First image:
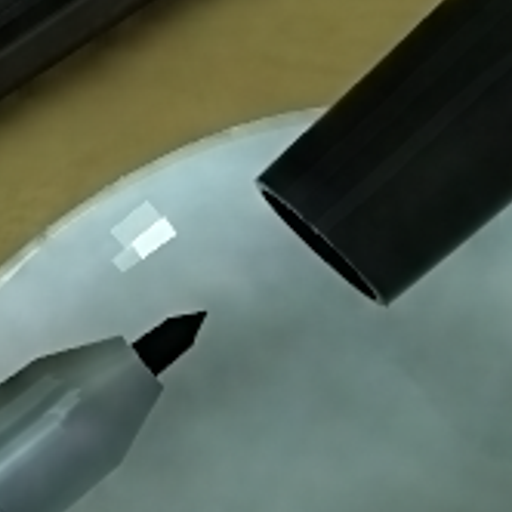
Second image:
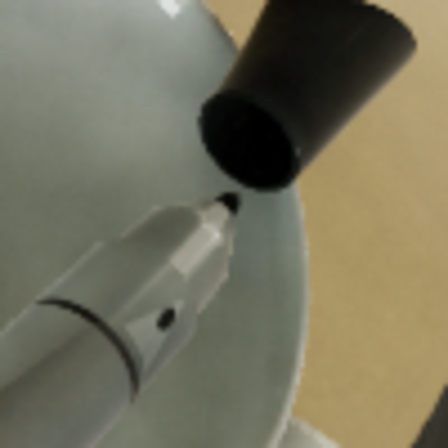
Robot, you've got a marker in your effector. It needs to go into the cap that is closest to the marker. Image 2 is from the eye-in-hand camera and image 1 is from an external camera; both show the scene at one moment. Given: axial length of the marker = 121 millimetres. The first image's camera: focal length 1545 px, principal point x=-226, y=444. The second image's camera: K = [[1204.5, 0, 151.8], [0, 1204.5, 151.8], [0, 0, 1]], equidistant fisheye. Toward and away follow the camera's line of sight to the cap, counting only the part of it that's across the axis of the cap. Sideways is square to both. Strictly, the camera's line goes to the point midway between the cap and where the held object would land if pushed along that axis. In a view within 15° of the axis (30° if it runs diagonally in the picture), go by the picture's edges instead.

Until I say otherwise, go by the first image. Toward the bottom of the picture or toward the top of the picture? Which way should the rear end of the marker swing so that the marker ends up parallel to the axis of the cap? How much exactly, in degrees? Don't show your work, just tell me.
5 deg down
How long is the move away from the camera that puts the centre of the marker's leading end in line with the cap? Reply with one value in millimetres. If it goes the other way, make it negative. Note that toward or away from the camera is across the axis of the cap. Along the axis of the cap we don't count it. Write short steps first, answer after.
The first image: leading end at x=208, y=310, cap at x=319, y=244
The second image: leading end at x=239, y=192, cap at x=248, y=143
Let g be the gap along the axis, d the offset away from the first image's camera, and s the offset downward in the first image
s ≈ -2.4 mm
In the first image it looks 10.2 mm out along the axis: 1.0 g + 0.08 d = 10.2
In the second image it looks 3.7 mm across the axis (down is positive): -0.96 d + 0.29 s = 3.7
Solving: g = 10.6 mm, d = -4.6 mm
Answer: +4.6
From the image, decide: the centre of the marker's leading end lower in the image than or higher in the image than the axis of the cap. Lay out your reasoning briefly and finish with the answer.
Leading end at x=208, y=310, cap at x=319, y=244
Gap along the axis ≈ 10.6 mm
Pushed straight in, it lands at x=302, y=221
Its miss has a component of 28.2 px toward the top of the picture
Scale that way ≈ 11.73 px/mm
Offset = 28.2 / 11.73 = 2.4 mm
Answer: higher
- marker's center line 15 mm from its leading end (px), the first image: x=70, y=417
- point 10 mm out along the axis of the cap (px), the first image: x=233, y=324
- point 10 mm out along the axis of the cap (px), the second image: x=209, y=182
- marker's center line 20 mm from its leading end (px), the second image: x=158, y=276
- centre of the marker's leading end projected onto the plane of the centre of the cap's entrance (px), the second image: x=281, y=149
